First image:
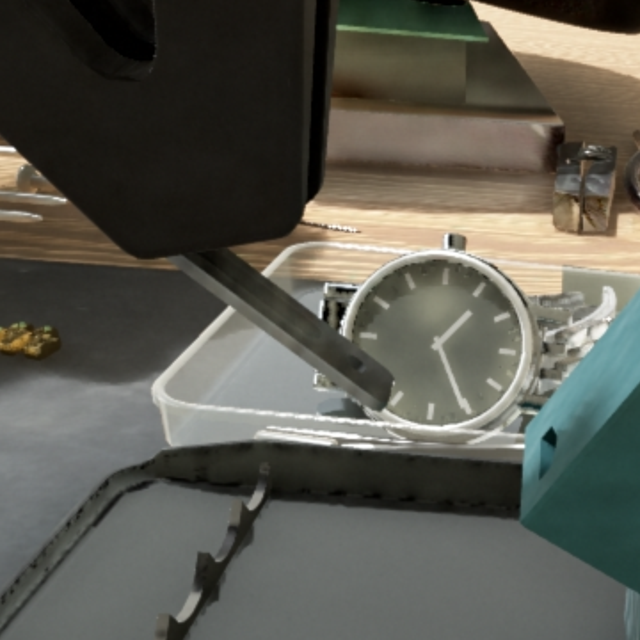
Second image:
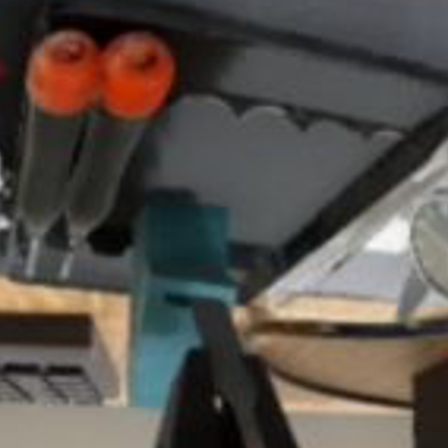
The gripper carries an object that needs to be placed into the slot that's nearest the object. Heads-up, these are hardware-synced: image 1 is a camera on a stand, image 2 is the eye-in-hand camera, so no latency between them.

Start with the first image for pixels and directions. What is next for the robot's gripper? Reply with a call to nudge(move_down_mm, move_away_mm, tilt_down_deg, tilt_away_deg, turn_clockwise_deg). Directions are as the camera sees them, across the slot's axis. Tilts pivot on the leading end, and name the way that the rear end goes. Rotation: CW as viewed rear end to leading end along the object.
nudge(-3.6, -4.2, 6, 2, 0)
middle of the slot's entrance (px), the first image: x=548, y=449
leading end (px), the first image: x=388, y=395
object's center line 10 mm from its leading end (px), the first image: x=299, y=328
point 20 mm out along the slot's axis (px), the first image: x=366, y=335
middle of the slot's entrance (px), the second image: x=183, y=301
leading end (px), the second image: x=207, y=299
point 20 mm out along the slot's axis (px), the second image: x=194, y=332
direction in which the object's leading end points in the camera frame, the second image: [-0.17, -0.40, 0.90]
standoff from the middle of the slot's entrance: 14.9 mm
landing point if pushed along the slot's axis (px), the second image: x=197, y=279
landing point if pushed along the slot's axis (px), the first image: x=519, y=473
